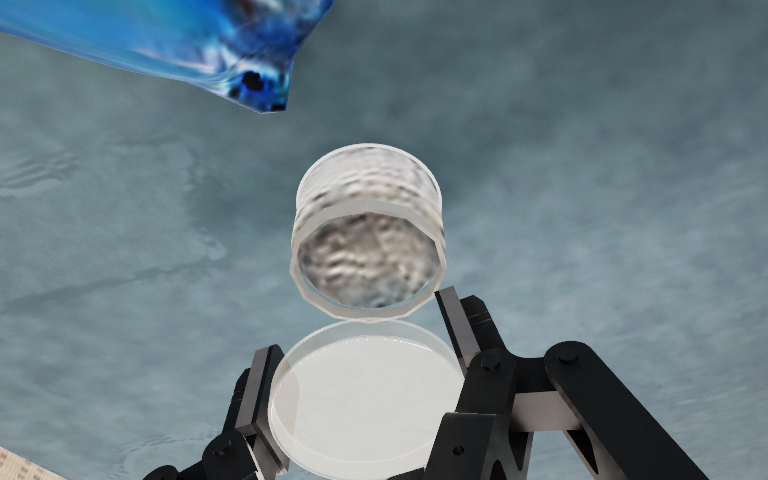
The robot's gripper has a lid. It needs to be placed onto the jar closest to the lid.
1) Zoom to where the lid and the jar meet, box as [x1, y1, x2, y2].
[160, 40, 590, 470]
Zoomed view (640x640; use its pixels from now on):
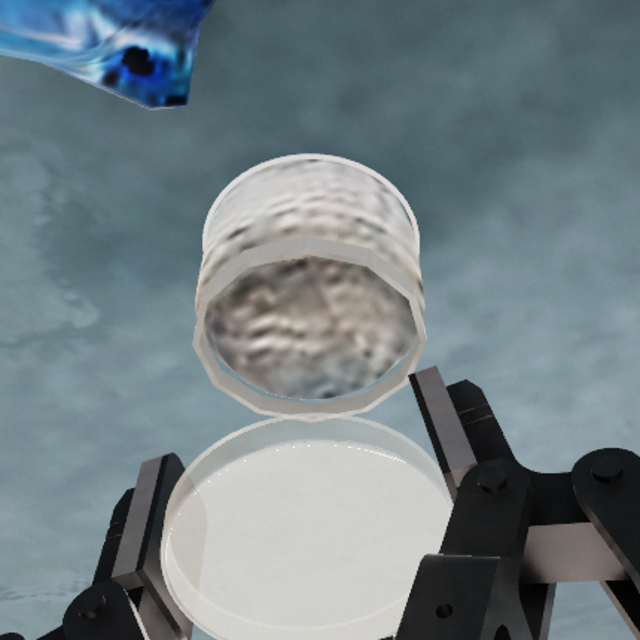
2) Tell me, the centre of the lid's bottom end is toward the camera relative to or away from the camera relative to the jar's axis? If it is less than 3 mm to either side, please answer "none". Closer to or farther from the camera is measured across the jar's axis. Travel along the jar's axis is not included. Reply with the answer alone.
Away
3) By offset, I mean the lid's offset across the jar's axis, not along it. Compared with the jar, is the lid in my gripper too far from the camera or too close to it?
It's too far from the camera.
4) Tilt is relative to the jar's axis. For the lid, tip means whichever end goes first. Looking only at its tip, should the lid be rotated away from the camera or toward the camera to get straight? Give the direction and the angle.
Toward the camera, 11°
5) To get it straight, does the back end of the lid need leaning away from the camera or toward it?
Away from the camera
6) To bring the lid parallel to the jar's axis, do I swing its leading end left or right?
Right
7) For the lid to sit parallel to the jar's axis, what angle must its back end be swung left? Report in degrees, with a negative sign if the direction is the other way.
4
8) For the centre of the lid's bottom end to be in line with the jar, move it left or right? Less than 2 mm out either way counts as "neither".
neither
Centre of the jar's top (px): [309, 343]
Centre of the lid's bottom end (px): [310, 530]
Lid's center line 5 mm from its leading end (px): [312, 548]
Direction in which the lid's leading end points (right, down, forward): [-0.08, -0.48, 0.88]
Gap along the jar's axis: 36.9 mm
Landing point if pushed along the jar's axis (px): [312, 397]
